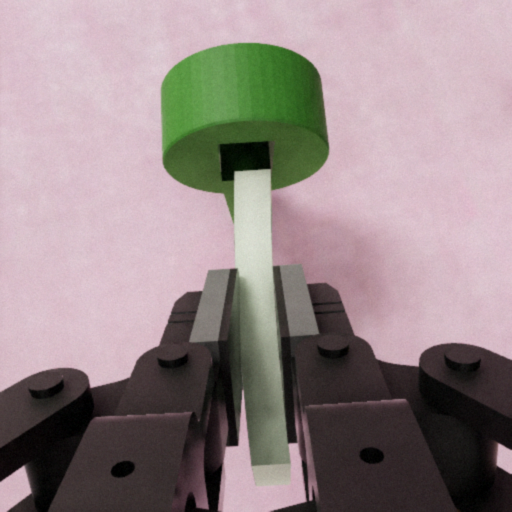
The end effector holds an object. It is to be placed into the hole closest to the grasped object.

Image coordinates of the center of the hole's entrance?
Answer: (246, 162)

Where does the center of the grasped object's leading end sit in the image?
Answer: (254, 193)

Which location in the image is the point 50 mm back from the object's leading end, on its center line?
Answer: (264, 358)

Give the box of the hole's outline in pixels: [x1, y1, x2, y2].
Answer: [217, 140, 274, 181]

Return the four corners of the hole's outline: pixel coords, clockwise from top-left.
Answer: (217, 144), (274, 140), (271, 178), (221, 181)

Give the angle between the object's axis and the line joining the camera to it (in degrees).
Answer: 50°

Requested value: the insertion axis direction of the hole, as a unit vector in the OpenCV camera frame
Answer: [-0.07, -0.96, 0.28]

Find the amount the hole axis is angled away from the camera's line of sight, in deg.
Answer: 64°

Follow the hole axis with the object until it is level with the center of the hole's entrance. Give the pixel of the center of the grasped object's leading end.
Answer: (251, 164)

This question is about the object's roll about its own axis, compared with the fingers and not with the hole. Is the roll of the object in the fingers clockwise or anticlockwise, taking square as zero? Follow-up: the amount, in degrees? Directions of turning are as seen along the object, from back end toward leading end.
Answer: Clockwise, 1°

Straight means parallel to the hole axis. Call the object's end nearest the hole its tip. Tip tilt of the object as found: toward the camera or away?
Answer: As found, the tip is tilted 18° away from the camera.

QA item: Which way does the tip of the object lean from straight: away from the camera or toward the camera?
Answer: The tip leans 18° away from the camera.

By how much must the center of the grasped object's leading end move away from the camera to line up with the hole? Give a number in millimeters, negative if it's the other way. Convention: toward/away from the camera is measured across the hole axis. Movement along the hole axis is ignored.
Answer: -1.7

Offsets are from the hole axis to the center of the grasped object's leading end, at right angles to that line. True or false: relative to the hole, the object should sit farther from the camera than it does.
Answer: False

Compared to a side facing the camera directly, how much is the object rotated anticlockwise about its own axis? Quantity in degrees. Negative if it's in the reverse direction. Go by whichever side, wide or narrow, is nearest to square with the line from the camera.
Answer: 0

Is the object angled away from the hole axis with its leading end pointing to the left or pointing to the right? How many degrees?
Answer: Right, 1°
